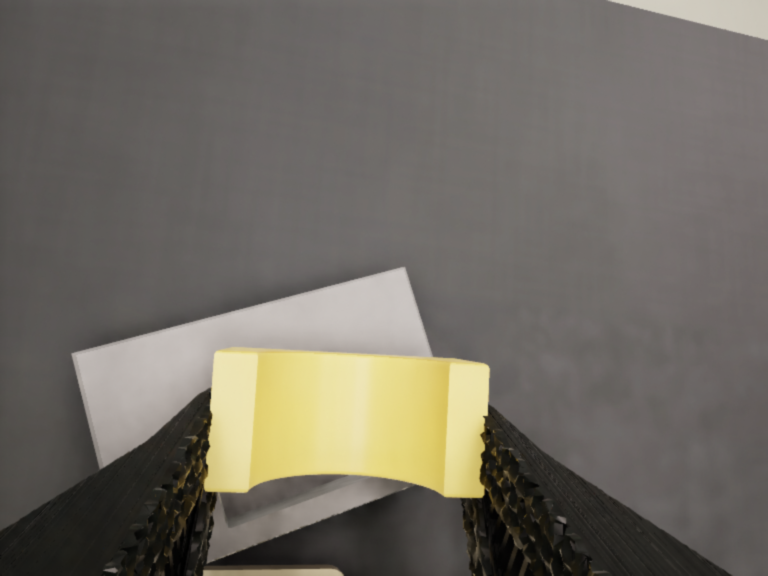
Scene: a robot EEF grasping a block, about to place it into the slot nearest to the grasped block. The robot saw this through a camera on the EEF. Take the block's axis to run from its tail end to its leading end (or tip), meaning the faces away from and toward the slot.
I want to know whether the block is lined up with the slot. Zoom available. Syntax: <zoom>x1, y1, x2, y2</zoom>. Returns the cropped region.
<zoom>100, 136, 540, 576</zoom>
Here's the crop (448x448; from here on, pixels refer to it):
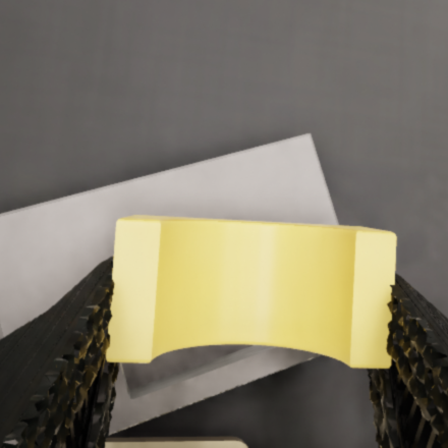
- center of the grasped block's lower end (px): x=247, y=278
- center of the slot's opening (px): x=220, y=310
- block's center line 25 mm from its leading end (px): x=255, y=293
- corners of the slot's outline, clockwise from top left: x=100, y=291, x=302, y=229, x=331, y=327, x=129, y=400
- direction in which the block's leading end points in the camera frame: [-0.13, 0.07, 0.99]
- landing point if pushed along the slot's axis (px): x=231, y=278

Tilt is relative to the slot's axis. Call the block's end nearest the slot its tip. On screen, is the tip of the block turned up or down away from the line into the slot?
up

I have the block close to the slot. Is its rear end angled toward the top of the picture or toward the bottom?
Bottom

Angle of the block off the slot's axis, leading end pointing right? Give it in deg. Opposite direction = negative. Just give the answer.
6.9

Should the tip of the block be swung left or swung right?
It should be swung left.

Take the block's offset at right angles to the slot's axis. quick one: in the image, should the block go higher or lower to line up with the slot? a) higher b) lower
b

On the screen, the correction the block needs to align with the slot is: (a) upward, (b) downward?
(b) downward

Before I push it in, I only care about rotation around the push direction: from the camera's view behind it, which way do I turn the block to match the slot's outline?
Counterclockwise
